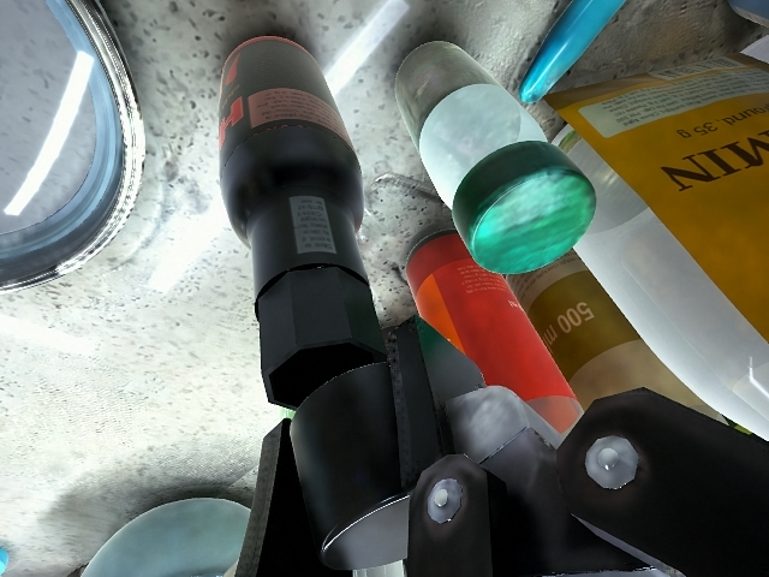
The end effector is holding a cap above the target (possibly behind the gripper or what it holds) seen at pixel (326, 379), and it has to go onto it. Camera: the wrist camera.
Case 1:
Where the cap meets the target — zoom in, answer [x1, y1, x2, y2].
[190, 247, 520, 577]
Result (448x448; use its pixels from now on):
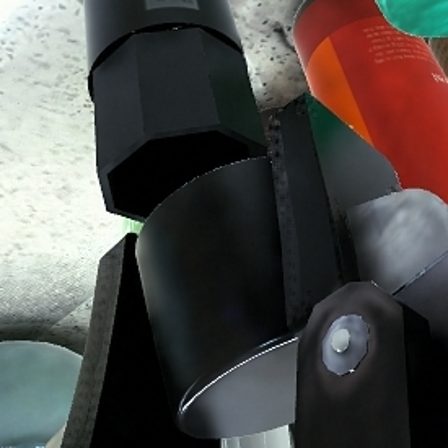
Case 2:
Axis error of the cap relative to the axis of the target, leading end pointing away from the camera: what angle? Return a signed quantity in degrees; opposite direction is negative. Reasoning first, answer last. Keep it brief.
If it were straight, the cap would be seen about 61° from end-on
It's seen about 60° from end-on
Its back end leans 61 - 60 = 1° toward the camera, so its leading end points away from the camera
So: +1
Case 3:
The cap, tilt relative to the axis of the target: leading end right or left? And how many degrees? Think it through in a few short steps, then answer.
Leading end at (241, 225)
20 mm back along its center line: (281, 348)
If it were straight, that would be at (268, 353)
The difference has a component of 13.0 px right
At about 7.28 px/mm, that's 13.0 / 7.28 = 1.8 mm
Its back end leans asin(1.8 / 20) = 5° that way, so its leading end points left
So: Left, 5 deg
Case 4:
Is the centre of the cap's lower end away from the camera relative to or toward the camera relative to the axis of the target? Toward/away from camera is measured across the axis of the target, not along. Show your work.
Leading end at (241, 225), target at (185, 180)
Gap along the axis ≈ 8.7 mm
Pushed straight on, it lands at (231, 179)
Its miss has a component of 9.2 px away from the camera
Scale that way ≈ 3.33 px/mm
Offset = 9.2 / 3.33 = 2.8 mm
So: Away
